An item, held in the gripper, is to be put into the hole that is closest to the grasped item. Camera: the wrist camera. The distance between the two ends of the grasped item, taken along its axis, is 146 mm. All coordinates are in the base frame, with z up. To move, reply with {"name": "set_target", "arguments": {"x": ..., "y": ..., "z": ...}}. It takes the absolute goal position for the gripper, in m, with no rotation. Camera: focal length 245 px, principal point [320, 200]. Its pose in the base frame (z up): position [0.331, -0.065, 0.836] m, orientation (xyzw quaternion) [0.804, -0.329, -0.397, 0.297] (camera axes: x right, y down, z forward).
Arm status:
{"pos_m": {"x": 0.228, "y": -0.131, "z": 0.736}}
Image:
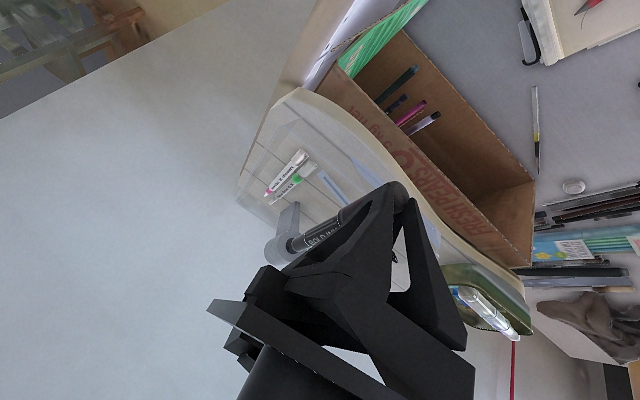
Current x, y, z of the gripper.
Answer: {"x": 0.228, "y": -0.131, "z": 0.736}
